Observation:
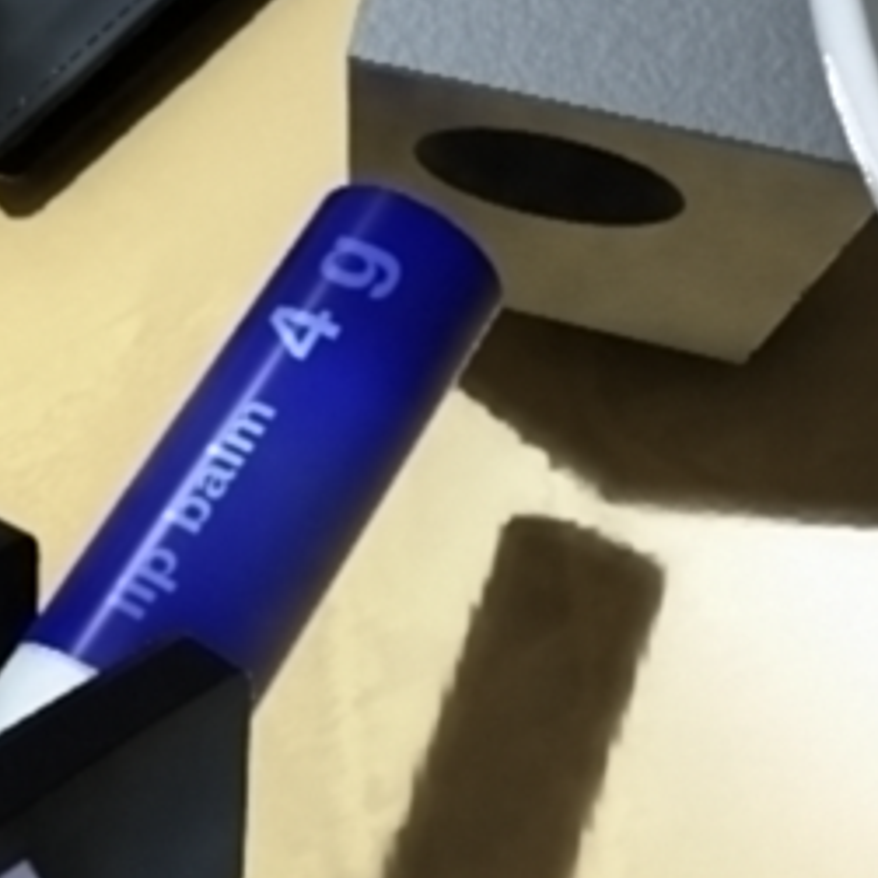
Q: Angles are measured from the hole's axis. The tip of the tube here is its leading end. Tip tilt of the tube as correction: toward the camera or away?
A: As correction, the tip should be tilted 17° toward the camera.
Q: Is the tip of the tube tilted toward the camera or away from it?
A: away
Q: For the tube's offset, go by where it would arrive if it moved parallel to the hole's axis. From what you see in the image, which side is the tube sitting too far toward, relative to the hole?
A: The left
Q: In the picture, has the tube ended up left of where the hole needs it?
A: Yes
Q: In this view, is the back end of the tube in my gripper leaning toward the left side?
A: Yes
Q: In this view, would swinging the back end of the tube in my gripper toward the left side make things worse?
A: Yes
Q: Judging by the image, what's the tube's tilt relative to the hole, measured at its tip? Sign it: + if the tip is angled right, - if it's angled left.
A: 16°
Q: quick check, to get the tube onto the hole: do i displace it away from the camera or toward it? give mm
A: toward the camera, 1.8 mm
